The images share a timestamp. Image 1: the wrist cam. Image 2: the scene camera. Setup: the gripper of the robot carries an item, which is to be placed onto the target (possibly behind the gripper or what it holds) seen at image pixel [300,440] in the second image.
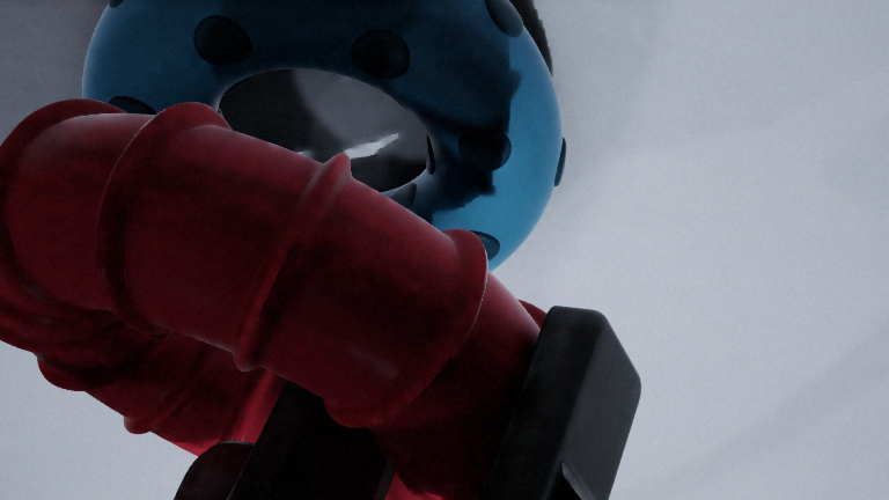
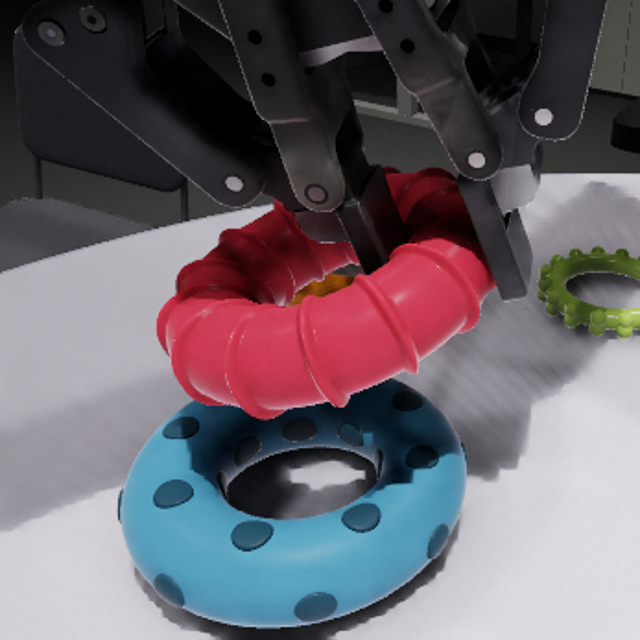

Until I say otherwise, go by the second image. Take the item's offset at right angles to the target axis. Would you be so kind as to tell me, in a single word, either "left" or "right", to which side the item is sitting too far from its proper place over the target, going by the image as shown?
right
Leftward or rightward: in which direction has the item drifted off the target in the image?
Rightward
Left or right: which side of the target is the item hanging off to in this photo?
right
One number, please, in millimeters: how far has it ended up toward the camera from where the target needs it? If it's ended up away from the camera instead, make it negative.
-9.4 mm
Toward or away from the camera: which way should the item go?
Toward the camera
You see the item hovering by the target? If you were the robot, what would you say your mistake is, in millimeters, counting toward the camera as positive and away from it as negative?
-9.4 mm
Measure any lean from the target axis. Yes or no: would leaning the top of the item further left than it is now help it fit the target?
no
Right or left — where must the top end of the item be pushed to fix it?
It must be pushed to the right.
